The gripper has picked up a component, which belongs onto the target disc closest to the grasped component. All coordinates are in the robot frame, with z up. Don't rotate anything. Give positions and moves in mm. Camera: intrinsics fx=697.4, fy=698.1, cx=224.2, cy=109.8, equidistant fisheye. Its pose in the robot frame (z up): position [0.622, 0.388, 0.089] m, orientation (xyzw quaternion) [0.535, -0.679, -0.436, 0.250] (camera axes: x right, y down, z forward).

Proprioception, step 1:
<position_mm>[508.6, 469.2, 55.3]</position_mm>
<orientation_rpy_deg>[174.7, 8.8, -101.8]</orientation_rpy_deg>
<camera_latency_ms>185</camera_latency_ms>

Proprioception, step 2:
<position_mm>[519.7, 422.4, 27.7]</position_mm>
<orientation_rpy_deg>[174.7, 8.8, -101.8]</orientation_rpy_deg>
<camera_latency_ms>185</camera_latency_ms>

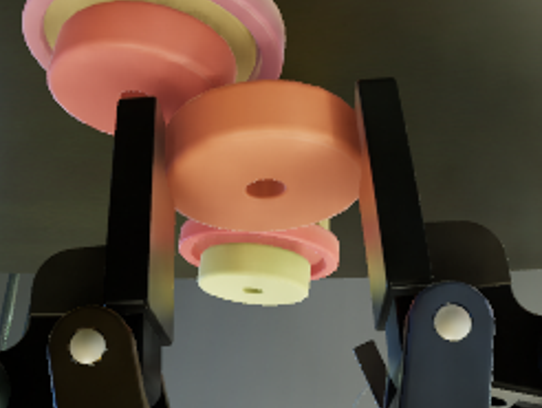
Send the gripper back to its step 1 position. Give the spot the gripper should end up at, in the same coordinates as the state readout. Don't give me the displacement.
[508.6, 469.2, 55.3]
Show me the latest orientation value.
[174.7, 8.8, -101.8]
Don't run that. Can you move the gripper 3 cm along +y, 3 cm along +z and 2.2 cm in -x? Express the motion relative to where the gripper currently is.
[-22.0, 30.0, 30.0]
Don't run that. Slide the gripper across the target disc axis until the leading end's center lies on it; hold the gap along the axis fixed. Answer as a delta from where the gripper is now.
[5.6, 24.6, 0.0]
